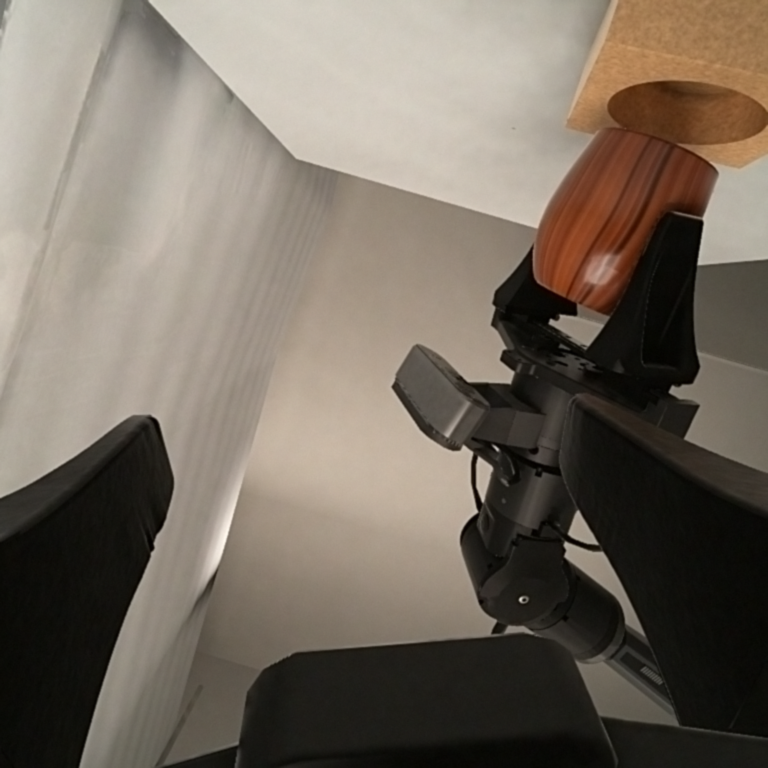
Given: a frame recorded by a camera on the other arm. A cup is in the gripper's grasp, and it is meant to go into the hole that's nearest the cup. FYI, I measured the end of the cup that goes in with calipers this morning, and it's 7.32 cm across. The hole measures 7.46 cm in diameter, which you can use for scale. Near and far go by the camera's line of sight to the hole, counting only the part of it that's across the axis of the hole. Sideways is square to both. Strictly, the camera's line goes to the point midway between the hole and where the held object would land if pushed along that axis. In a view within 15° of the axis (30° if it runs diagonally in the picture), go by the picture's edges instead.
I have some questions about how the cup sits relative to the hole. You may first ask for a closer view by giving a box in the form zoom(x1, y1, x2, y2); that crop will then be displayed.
zoom(328, 0, 768, 440)
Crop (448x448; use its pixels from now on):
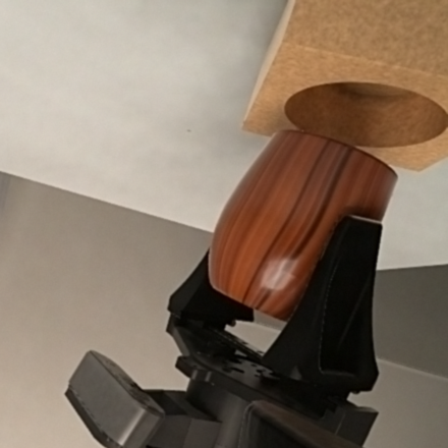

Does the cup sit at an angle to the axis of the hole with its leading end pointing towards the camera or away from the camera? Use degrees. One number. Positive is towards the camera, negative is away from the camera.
7

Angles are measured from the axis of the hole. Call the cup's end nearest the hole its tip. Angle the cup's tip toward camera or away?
away

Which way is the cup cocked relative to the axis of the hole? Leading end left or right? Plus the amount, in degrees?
Right, 10°

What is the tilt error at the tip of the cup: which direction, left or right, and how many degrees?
Right, 10°

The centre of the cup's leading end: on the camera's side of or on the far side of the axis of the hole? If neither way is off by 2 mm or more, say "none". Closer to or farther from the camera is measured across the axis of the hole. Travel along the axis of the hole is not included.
Camera's side

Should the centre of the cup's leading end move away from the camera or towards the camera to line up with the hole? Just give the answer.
Away

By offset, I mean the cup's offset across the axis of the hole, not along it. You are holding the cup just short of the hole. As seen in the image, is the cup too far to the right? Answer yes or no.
No
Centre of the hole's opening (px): (361, 118)
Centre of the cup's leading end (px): (334, 155)
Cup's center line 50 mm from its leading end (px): (281, 250)
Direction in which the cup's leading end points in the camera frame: [0.38, -0.85, -0.35]
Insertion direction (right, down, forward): [0.27, -0.94, -0.19]
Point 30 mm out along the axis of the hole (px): (338, 179)
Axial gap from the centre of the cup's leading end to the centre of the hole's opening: 20.9 mm
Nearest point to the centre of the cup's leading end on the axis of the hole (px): (345, 161)
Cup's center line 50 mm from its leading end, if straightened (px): (298, 254)
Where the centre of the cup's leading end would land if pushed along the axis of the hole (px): (350, 112)
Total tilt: 12°
